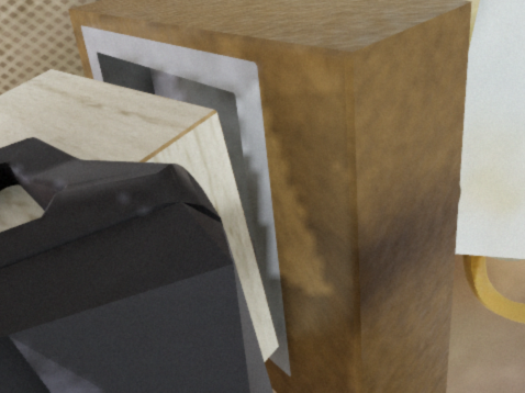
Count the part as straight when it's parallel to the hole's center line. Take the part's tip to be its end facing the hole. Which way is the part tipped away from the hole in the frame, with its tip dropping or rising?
rising

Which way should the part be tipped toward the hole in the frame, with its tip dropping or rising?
dropping

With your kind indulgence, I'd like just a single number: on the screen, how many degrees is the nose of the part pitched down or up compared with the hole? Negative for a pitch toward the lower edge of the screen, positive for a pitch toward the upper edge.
+10°

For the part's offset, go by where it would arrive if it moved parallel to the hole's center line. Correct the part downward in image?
No

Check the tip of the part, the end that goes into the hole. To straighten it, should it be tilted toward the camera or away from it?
Toward the camera

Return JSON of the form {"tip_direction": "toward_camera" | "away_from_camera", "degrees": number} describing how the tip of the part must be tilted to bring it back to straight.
{"tip_direction": "toward_camera", "degrees": 2}

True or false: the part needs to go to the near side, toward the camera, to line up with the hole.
False
